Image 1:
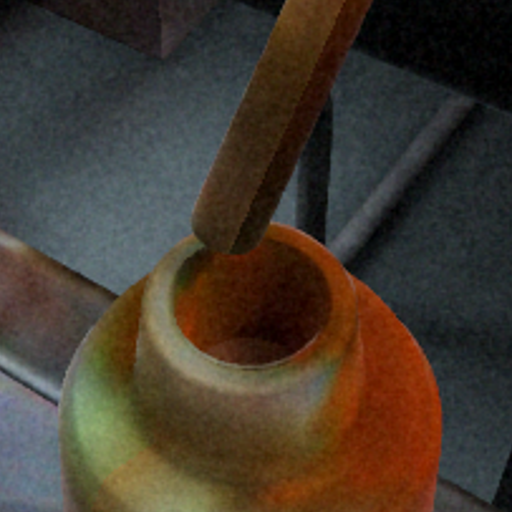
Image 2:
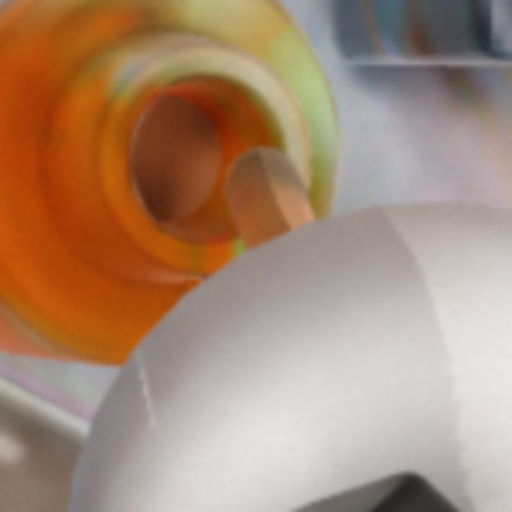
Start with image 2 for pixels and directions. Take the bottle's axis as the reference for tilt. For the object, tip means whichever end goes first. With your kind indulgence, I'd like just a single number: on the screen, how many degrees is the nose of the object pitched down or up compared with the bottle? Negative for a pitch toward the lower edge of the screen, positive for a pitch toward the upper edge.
+10.4°
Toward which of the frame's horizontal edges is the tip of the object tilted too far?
Toward the top edge
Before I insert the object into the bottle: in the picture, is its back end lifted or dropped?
Dropped
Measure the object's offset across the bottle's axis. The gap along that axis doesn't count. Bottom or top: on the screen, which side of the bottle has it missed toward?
bottom
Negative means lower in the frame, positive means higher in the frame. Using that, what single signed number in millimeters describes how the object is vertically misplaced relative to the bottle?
-1.8 mm
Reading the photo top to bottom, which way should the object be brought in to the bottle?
Toward the top
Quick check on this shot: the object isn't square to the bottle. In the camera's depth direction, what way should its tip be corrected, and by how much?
Toward the camera, 13.0°
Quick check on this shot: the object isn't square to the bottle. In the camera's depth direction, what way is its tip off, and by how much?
Away from the camera, 13.0°
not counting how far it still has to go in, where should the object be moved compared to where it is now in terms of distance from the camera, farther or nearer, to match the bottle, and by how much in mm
nearer, 2.7 mm
